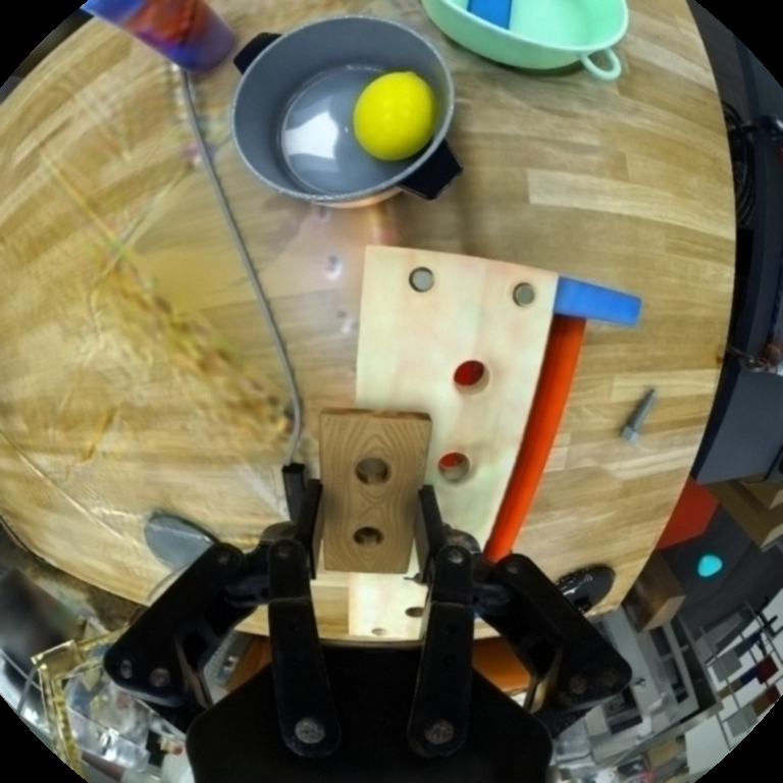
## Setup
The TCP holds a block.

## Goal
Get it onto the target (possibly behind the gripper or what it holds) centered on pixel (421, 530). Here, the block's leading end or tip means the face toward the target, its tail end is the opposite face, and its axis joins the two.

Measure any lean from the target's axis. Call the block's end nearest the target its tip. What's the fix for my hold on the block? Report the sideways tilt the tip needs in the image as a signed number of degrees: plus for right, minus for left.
4°
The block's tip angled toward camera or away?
away
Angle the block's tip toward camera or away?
toward
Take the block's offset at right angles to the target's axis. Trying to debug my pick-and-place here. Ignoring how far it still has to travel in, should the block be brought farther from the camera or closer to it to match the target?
Farther
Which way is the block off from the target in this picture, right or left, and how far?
Left, 24 mm
